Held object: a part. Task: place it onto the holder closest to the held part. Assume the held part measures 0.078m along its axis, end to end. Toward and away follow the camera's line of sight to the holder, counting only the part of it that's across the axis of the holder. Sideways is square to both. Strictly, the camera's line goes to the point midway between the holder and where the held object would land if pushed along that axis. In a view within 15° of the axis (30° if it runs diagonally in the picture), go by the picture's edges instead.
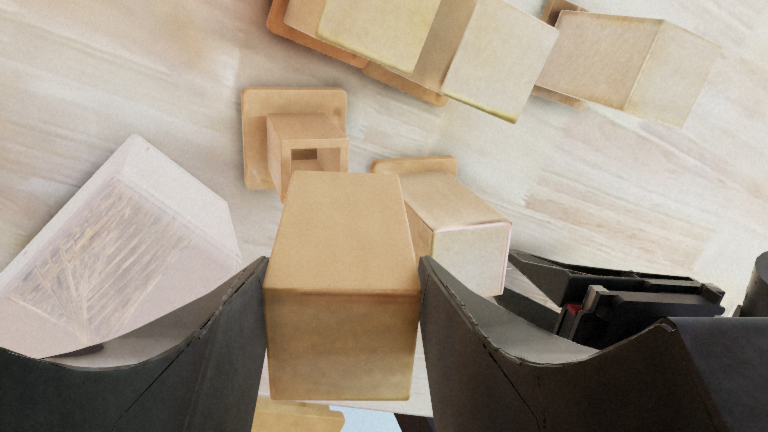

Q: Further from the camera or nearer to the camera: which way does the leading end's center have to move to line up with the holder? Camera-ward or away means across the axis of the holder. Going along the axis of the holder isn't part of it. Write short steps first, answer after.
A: Leading end at [345, 218], holder at [315, 171]
Gap along the axis ≈ 30.7 mm
Pushed straight on, it lands at [328, 192]
Its miss has a component of 24.1 px further from the camera
Scale that way ≈ 1.99 px/mm
Offset = 24.1 / 1.99 = 12.1 mm
Answer: Nearer

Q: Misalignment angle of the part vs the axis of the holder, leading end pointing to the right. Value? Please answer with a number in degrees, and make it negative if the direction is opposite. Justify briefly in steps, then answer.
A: Leading end at [345, 218]
50 mm back along its center line: [343, 290]
If it were straight, that would be at [383, 279]
The difference has a component of 39.2 px to the left
At about 3.03 px/mm, that's 39.2 / 3.03 = 12.9 mm
Its back end leans asin(12.9 / 50) = 15° that way, so its leading end points to the right
Answer: +15

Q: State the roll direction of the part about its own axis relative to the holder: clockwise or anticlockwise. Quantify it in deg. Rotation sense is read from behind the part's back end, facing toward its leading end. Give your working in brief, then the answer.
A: Across its leading end, its midline runs from [293, 217] to [395, 219]
Matched to the holder, that would run from [293, 216] to [395, 220]
So it's rolled about 1° anticlockwise
Answer: 1° anticlockwise

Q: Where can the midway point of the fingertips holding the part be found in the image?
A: [344, 251]

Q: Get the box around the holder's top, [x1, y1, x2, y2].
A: [280, 137, 350, 205]

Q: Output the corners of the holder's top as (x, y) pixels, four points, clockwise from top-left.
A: [280, 139], [350, 137], [348, 200], [281, 205]

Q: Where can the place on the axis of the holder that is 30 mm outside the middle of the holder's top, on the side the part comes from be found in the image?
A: [330, 195]
